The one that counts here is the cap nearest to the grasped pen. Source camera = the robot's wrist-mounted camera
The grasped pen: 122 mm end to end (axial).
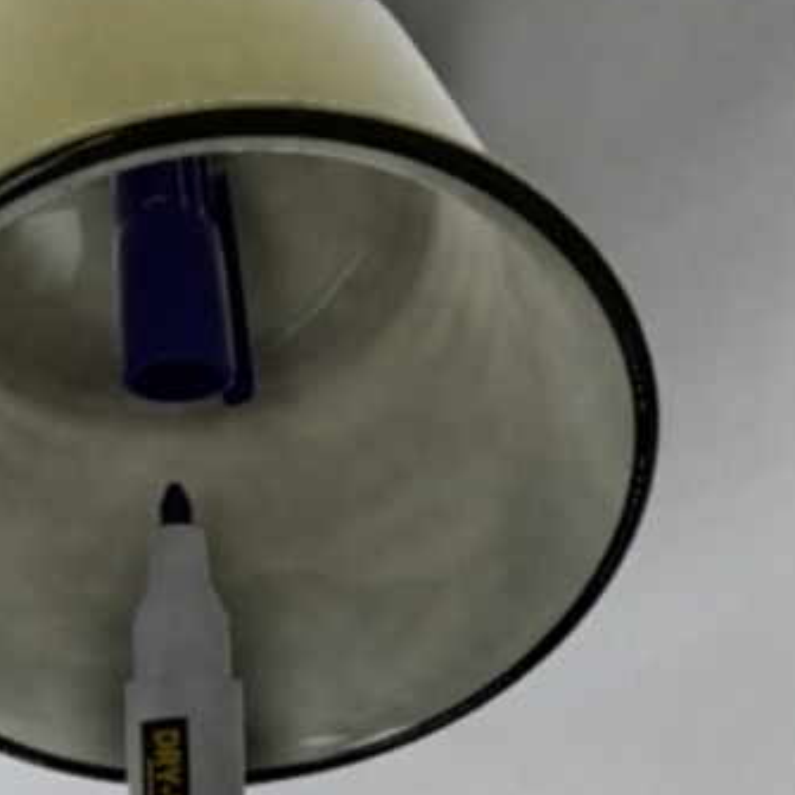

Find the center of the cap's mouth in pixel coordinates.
(178, 380)
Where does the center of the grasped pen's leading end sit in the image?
(174, 481)
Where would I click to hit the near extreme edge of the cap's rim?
(177, 359)
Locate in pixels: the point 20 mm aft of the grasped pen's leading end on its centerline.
(180, 623)
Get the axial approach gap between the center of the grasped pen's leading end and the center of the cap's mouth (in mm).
14
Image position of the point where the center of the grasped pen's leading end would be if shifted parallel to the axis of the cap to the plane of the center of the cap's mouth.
(168, 388)
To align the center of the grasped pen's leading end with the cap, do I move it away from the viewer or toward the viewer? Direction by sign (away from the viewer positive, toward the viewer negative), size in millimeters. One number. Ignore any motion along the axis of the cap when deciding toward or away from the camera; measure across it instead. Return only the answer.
-2
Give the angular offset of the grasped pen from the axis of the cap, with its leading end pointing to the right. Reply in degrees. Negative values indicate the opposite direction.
0.4
